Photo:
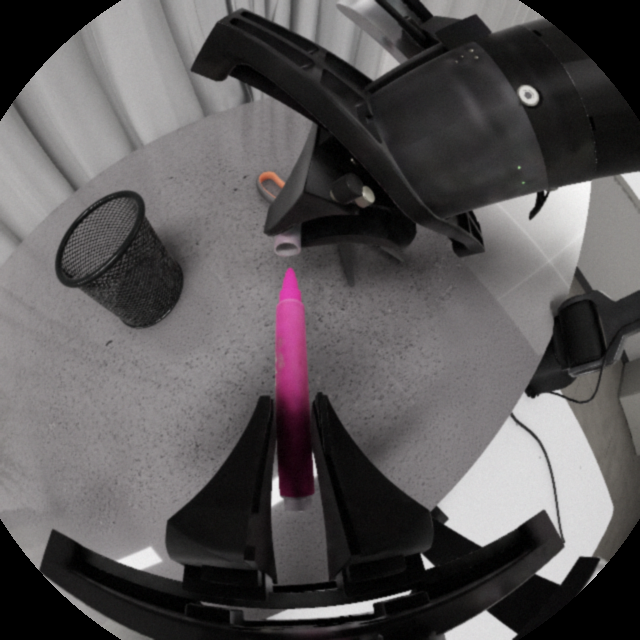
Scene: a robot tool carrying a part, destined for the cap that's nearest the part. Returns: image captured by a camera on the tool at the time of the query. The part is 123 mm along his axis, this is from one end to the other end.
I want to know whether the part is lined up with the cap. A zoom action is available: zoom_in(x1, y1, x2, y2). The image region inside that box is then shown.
zoom_in(230, 220, 330, 320)
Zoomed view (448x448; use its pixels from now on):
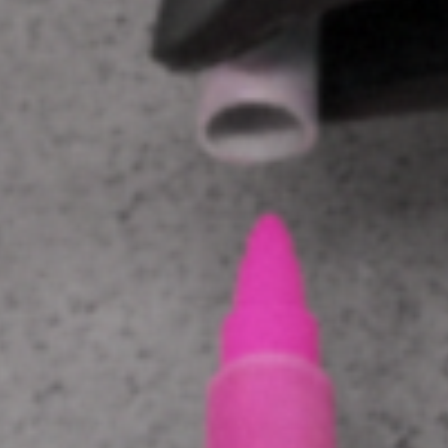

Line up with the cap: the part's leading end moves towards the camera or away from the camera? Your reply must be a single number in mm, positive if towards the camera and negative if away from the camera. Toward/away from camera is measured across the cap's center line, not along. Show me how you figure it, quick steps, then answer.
Leading end at [269, 216], cap at [255, 132]
Gap along the axis ≈ 7.5 mm
Pushed straight in, it lands at [271, 166]
Its miss has a component of 34.2 px away from the camera
Scale that way ≈ 4.27 px/mm
Offset = 34.2 / 4.27 = 8.0 mm
Answer: +8.0

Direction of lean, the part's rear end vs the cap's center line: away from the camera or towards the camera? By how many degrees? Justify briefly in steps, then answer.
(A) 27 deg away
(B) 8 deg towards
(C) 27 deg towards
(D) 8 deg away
If it were straight, the part would be seen about 60° from end-on
It's seen about 52° from end-on
Its rear end leans 60 - 52 = 8° towards the camera, so its leading end points away from the camera
Answer: B
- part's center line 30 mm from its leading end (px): [270, 424]
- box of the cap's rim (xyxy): [205, 103, 305, 159]
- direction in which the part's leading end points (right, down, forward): [-0.06, -0.89, 0.45]
